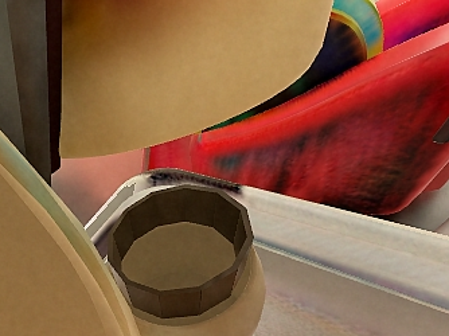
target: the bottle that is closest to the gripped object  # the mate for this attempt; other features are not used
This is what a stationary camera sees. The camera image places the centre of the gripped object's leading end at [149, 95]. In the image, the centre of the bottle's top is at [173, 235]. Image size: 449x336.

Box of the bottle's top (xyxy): [108, 185, 251, 293]
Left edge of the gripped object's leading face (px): [29, 132]
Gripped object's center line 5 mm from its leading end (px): [145, 53]
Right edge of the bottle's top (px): [252, 222]
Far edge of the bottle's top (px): [169, 186]
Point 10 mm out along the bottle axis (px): [172, 206]
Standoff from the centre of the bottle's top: 35 mm
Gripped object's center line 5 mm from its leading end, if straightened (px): [145, 56]
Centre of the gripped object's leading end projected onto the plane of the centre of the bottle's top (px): [163, 241]
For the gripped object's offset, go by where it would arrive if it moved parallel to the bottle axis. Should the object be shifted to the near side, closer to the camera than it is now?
No
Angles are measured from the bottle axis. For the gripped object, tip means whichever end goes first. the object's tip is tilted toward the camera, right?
yes
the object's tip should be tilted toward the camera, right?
no
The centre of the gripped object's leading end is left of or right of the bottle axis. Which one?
Left
